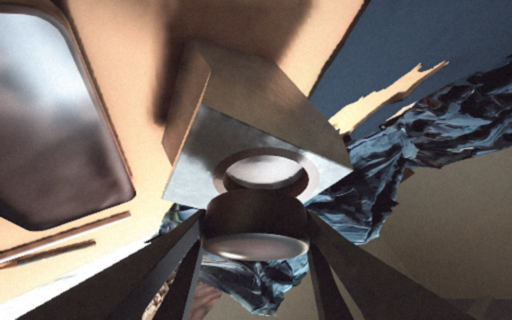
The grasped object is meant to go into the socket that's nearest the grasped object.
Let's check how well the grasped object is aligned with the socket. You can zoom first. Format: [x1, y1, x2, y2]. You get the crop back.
[150, 110, 330, 290]
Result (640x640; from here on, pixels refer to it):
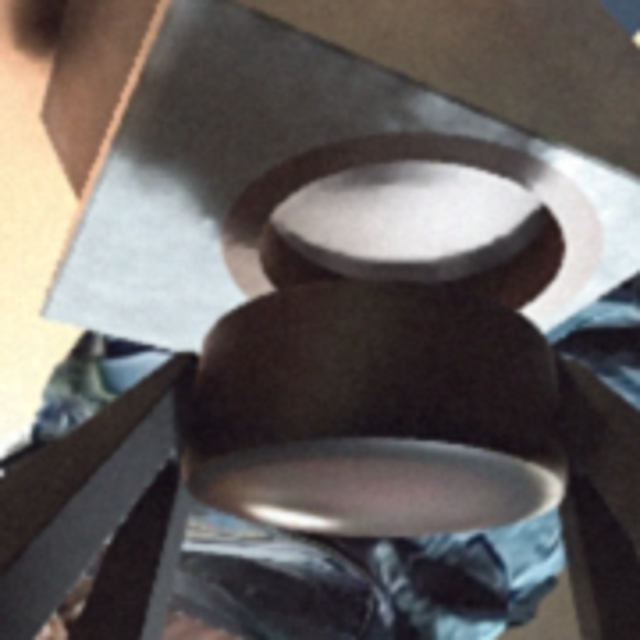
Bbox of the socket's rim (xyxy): [258, 161, 564, 335]
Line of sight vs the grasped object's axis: 67°
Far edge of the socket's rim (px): (408, 335)

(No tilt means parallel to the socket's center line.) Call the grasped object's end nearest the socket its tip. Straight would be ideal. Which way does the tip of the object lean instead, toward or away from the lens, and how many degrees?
Toward the lens, 3°
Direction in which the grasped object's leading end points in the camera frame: [0.02, -0.80, 0.60]

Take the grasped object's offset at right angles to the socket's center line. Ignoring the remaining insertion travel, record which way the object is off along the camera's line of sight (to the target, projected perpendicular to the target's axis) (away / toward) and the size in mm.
Toward, 5 mm

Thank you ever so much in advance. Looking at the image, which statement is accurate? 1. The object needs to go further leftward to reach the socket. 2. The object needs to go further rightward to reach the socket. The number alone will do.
2

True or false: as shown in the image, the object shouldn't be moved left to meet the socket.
True
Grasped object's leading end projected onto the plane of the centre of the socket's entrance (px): (379, 245)
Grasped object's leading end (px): (377, 361)
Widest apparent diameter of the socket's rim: 305 px
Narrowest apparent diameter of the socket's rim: 173 px
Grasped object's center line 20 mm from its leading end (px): (374, 497)
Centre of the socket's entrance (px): (410, 262)
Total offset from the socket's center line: 0.8 cm
